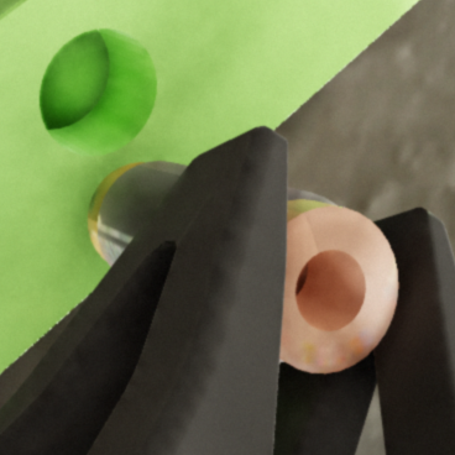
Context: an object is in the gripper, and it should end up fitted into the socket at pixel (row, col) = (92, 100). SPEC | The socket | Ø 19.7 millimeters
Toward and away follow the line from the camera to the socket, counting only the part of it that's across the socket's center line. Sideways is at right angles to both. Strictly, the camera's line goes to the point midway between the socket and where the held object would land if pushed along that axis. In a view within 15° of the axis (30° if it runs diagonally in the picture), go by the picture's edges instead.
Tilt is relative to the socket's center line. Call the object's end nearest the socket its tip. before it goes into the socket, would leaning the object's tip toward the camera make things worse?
no
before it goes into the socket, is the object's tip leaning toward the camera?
no
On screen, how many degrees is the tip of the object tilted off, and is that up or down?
5°, down
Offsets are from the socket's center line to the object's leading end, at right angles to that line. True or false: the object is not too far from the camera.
False
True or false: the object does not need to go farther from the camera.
True
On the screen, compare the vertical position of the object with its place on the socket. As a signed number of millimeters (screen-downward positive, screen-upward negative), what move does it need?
-13 mm
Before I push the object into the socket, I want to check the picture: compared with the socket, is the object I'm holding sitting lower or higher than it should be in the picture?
lower
